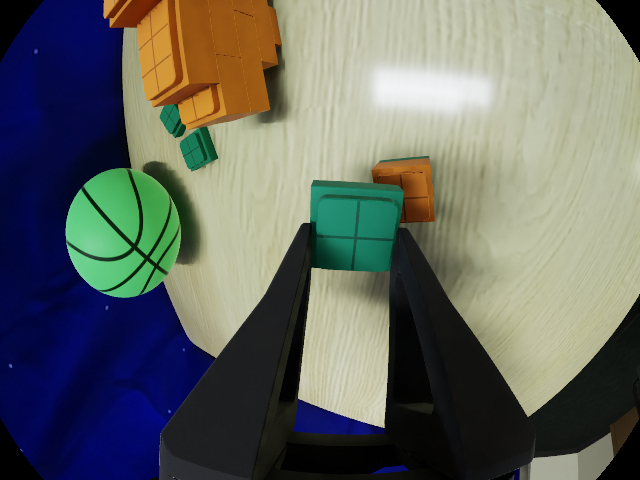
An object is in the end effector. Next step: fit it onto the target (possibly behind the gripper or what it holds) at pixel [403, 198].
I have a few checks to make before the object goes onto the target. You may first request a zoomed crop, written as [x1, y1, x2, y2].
[220, 70, 440, 290]
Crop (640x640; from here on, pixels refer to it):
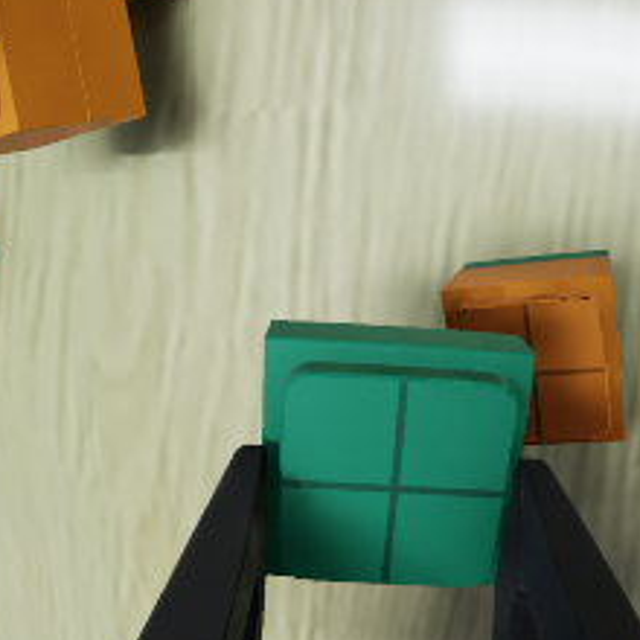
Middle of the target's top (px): (533, 374)
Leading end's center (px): (387, 442)
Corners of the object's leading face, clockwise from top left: (270, 319), (518, 335), (486, 551), (266, 540)
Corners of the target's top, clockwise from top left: (449, 308), (600, 295), (612, 440), (470, 446)
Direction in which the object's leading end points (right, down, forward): [0.06, -0.44, 0.90]
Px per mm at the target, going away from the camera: 5.2
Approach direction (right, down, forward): [0.38, -0.46, 0.80]
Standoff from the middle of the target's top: 4.08 cm
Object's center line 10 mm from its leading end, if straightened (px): (365, 475)
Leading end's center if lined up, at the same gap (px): (505, 474)
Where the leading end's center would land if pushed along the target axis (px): (447, 352)
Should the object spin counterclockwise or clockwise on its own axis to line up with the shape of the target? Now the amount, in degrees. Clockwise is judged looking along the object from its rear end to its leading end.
Counterclockwise, 15°
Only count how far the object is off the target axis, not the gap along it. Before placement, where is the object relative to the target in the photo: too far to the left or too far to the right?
It's too far to the left.
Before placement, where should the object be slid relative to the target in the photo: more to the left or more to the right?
It should be slid more to the right.
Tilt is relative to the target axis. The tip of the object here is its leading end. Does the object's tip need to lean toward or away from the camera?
It needs to lean toward the camera.
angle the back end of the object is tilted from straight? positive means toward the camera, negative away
+10°
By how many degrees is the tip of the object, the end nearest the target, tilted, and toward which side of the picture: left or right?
17° to the left
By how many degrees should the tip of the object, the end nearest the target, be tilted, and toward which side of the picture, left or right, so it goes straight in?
17° to the right
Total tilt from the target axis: 19°
